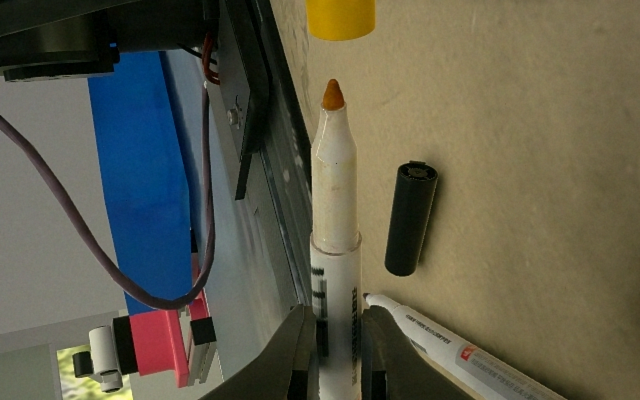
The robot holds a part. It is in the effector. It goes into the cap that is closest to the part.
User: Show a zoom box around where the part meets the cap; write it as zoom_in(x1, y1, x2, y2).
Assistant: zoom_in(140, 0, 460, 320)
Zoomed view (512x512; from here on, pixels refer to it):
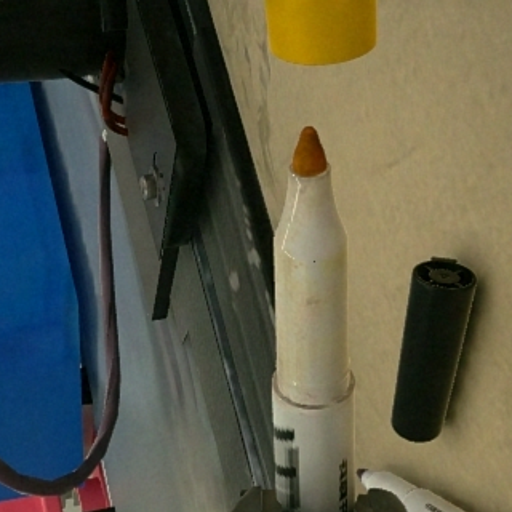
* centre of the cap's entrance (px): (323, 44)
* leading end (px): (309, 127)
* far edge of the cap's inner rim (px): (321, 26)
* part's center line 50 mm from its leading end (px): (315, 475)
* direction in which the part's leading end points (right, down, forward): [-0.03, -0.78, -0.63]
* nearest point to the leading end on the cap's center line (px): (327, 99)
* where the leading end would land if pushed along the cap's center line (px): (304, 70)
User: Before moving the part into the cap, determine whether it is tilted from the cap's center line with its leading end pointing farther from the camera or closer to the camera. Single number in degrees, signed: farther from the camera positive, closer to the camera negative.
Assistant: -3
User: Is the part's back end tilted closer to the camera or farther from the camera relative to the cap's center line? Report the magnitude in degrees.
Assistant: farther, 3°
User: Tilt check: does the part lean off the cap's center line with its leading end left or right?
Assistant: right
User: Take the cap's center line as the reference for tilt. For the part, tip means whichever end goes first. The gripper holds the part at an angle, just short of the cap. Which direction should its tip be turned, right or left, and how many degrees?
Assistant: Left, 3 degrees
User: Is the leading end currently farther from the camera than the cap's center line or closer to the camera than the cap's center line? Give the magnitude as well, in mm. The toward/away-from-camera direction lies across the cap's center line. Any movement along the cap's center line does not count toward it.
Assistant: closer, 6.2 mm
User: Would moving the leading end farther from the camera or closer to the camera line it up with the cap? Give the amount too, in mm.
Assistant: farther, 6.2 mm
